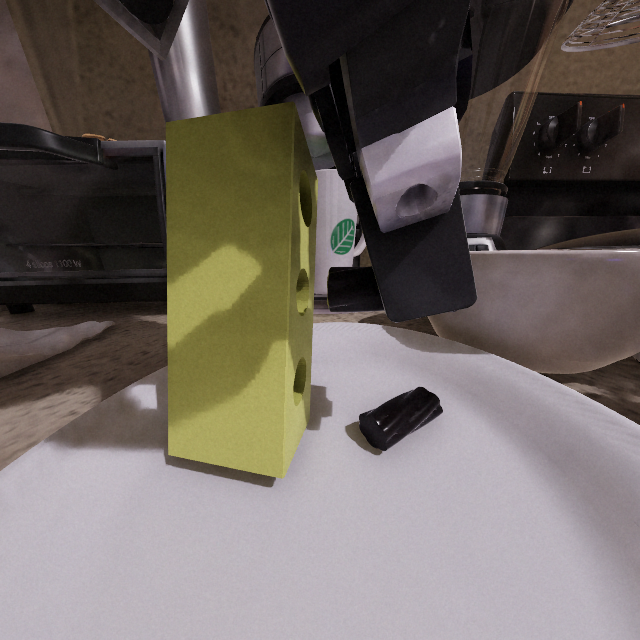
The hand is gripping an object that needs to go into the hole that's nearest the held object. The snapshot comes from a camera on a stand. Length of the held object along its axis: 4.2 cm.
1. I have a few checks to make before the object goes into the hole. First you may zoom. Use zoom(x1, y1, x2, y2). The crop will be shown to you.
zoom(270, 220, 410, 360)
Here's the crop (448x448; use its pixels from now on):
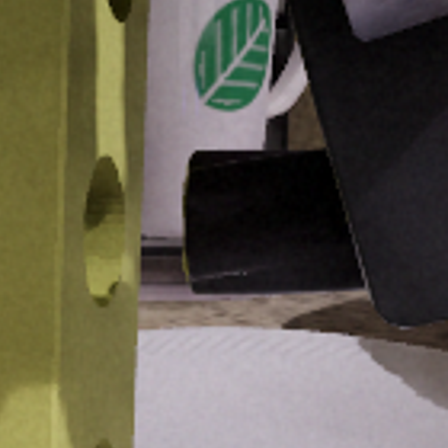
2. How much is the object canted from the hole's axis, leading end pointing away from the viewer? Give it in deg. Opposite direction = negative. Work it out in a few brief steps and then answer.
If it were straight, the object would be seen about 81° from end-on
It's seen about 78° from end-on
Its back end leans 81 - 78 = 3° toward the viewer, so its leading end points away from the viewer
Answer: 3
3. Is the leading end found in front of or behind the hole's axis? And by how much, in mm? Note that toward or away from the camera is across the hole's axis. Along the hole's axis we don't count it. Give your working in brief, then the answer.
Leading end at (184, 224), hole at (106, 233)
Gap along the axis ≈ 9.7 mm
Pushed straight in, it lands at (104, 222)
Its miss has a component of 2.9 px toward the viewer
Scale that way ≈ 2.27 px/mm
Offset = 2.9 / 2.27 = 1.3 mm
Answer: 1.3 mm in front
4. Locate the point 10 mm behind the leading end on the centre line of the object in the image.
(271, 221)
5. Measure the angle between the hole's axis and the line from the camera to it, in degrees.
74
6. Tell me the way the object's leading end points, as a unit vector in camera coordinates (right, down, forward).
[-0.97, -0.01, 0.24]
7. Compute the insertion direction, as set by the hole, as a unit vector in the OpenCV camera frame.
[-0.98, -0.05, 0.18]
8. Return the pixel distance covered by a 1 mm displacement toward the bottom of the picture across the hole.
8.3
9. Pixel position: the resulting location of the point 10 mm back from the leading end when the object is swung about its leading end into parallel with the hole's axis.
(271, 225)
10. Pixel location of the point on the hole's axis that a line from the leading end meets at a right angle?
(185, 235)
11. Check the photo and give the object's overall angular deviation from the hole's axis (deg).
4
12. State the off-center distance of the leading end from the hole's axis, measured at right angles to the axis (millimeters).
1.8
